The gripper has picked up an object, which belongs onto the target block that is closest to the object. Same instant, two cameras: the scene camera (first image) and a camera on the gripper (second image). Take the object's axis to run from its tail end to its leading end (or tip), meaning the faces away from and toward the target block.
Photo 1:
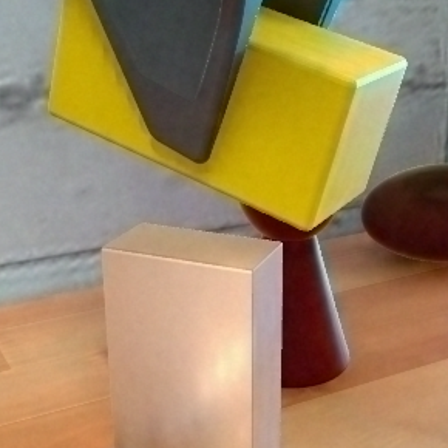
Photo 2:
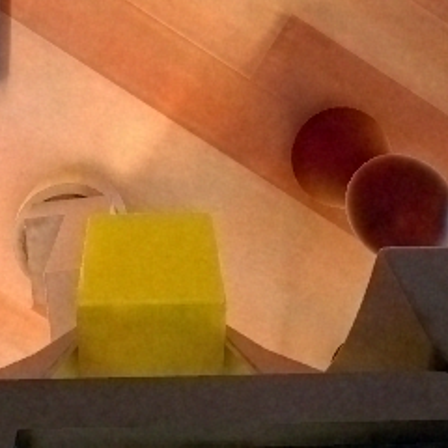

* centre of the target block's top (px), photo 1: [190, 244]
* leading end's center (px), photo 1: [206, 153]
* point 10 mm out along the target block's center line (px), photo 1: [189, 191]
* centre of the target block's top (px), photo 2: [76, 323]
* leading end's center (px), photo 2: [150, 314]
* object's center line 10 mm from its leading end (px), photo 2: [151, 348]
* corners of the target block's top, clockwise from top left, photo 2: [40, 272], [99, 264], [111, 375], [53, 382]
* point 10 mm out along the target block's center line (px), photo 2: [71, 345]
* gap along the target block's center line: 11 mm
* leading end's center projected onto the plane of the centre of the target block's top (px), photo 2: [150, 292]
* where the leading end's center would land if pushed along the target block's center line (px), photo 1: [207, 208]
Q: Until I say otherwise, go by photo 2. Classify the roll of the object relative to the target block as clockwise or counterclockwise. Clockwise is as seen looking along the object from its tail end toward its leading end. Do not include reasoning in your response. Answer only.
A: clockwise
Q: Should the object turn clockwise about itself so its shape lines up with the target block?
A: no
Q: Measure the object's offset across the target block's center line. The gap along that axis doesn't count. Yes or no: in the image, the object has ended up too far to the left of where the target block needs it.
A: No
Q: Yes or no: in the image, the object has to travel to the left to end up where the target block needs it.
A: Yes
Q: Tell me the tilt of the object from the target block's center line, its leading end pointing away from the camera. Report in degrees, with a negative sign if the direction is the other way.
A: -16
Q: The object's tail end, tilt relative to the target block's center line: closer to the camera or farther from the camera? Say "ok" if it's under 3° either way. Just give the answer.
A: farther
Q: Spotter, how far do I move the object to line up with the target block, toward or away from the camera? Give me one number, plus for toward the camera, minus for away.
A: -10 mm
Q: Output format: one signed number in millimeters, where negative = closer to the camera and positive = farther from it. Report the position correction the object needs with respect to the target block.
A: 10
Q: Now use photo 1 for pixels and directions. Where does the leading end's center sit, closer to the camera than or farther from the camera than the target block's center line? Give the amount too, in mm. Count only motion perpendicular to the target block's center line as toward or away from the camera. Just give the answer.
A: 21 mm farther
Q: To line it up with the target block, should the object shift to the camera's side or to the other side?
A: the camera's side
